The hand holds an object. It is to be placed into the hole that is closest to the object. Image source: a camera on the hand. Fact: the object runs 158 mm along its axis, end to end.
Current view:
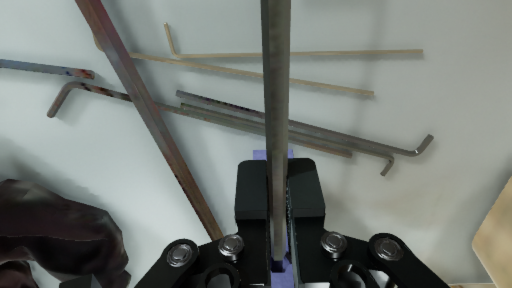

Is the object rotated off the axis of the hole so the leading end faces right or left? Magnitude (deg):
Right, 1°
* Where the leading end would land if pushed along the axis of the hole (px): (277, 262)
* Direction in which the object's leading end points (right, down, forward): [0.05, 0.77, 0.63]
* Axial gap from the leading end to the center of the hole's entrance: 4 mm
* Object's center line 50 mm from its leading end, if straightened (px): (281, 129)
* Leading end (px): (277, 255)
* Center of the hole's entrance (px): (277, 262)

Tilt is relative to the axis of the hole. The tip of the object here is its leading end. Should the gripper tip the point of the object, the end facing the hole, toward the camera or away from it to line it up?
Toward the camera

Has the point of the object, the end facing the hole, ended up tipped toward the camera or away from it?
Away from it
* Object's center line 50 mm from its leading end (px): (276, 138)

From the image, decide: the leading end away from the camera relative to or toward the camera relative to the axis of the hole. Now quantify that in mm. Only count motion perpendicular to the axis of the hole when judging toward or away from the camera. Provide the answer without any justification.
0 mm
